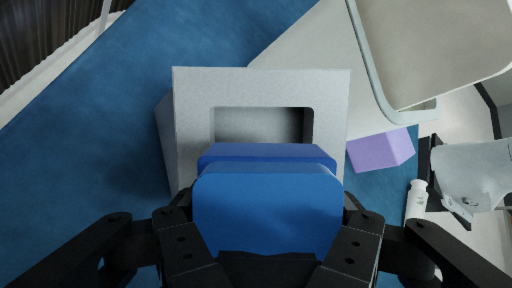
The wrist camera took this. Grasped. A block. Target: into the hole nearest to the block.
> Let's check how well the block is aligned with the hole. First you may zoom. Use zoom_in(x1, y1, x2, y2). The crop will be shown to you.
zoom_in(90, 28, 350, 288)
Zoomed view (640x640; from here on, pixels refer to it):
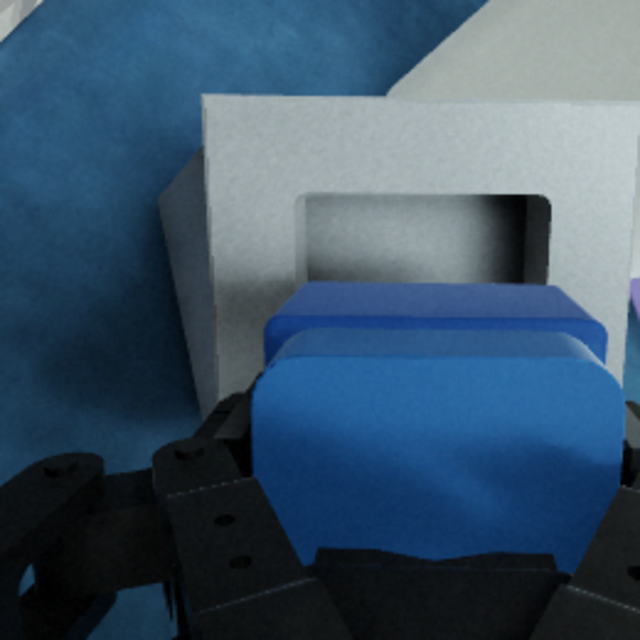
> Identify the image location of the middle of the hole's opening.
[422, 319]
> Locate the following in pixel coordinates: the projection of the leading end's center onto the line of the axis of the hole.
[427, 338]
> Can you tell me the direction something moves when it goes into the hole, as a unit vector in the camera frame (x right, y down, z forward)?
[-0.05, -0.20, 0.98]
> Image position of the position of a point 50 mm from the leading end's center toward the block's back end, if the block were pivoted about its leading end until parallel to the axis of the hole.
[452, 520]
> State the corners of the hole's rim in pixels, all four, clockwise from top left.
[293, 192], [552, 194], [539, 434], [299, 437]
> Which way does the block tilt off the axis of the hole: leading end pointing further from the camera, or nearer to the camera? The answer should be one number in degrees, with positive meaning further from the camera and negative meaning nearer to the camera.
2
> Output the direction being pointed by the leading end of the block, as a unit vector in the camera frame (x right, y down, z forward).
[0.01, -0.19, 0.98]
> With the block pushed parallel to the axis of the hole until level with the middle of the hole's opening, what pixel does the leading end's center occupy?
[423, 384]
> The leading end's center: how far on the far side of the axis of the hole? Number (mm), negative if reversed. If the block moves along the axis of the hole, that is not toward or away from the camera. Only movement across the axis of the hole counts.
18
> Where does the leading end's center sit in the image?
[429, 410]
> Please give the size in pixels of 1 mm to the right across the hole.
3.7
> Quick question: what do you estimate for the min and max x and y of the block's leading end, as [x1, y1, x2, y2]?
[297, 280, 566, 530]
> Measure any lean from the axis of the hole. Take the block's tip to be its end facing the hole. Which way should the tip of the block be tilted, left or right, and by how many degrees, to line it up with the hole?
Left, 3 degrees
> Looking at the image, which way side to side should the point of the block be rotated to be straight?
Left
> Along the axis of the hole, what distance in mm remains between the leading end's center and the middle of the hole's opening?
Unclear at this size: roughly 7 to 25 mm. A closer look would help.
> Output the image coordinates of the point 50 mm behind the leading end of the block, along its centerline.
[434, 517]
